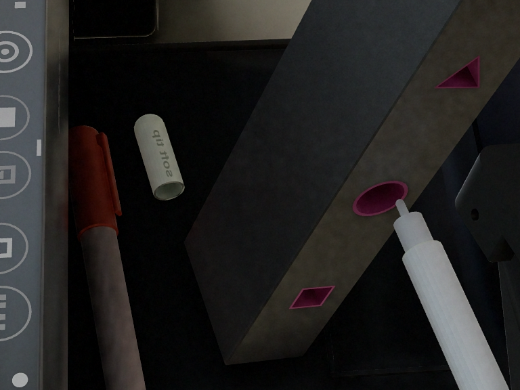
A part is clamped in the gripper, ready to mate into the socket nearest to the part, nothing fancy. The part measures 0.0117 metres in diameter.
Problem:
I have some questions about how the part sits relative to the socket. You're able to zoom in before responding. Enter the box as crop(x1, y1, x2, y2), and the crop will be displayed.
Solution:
crop(270, 110, 500, 340)
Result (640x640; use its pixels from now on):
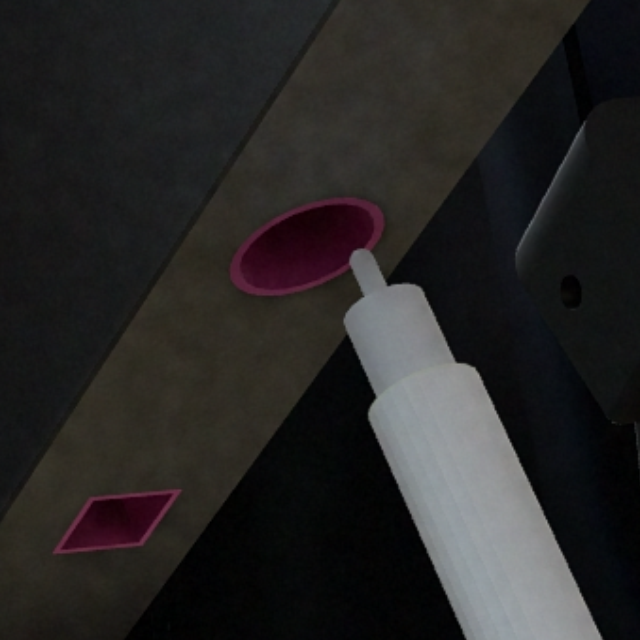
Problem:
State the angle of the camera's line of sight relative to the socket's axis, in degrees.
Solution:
61 deg
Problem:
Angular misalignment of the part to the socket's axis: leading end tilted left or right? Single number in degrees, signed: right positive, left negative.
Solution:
0
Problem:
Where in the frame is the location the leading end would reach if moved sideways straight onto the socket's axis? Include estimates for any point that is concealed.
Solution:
(320, 276)
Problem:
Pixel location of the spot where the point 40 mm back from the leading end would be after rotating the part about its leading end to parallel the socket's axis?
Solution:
(506, 581)
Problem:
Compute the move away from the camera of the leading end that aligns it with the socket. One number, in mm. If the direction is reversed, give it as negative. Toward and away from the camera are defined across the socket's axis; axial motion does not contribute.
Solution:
2
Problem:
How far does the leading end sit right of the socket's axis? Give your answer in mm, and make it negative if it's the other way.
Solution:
5
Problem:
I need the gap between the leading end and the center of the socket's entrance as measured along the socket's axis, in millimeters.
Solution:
4 mm
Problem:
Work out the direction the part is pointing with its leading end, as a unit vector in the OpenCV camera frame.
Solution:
[-0.31, -0.81, 0.50]
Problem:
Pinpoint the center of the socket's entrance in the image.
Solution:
(307, 247)
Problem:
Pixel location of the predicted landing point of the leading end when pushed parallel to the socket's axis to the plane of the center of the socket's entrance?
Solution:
(344, 221)
